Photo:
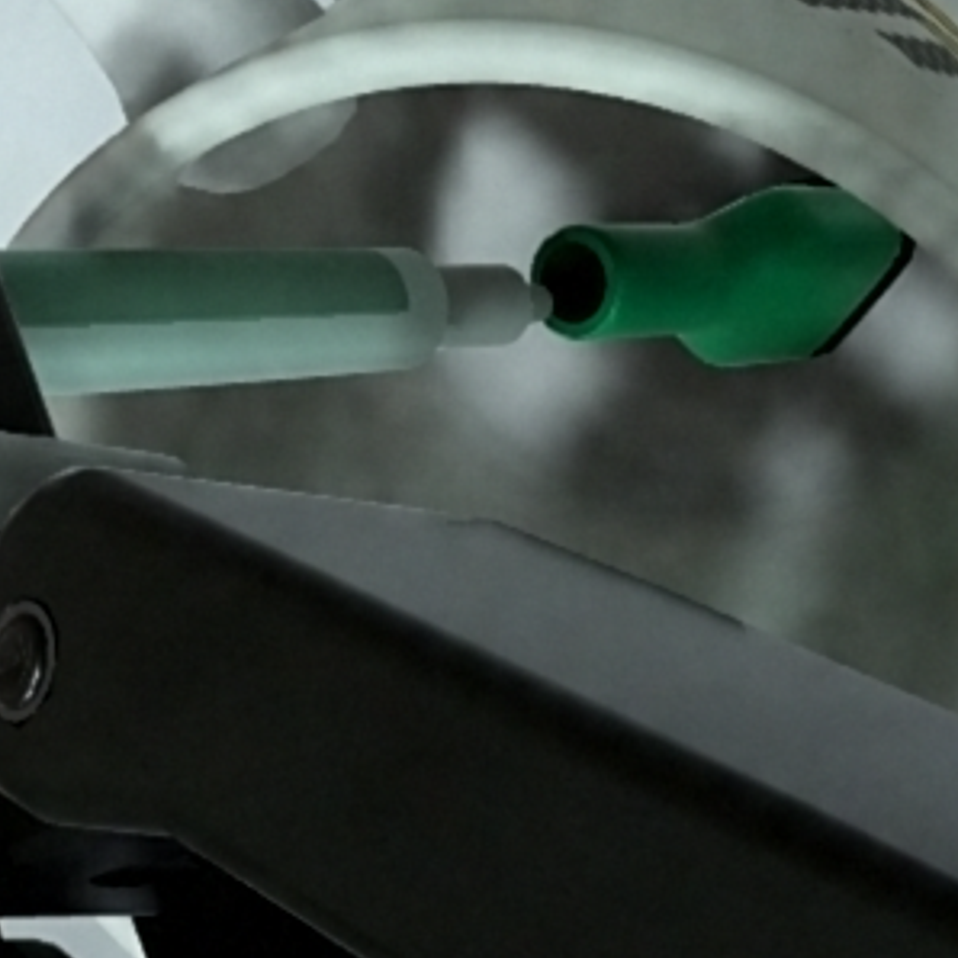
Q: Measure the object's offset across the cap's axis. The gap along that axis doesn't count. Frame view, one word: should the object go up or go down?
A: up
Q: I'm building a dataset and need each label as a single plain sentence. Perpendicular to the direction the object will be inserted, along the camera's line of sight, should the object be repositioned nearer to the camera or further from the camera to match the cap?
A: It should be repositioned nearer to the camera.
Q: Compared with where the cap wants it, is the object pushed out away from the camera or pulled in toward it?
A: Pushed out
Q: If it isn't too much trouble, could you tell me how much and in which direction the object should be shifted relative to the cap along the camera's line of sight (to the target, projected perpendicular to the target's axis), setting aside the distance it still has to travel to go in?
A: 1 mm toward the camera
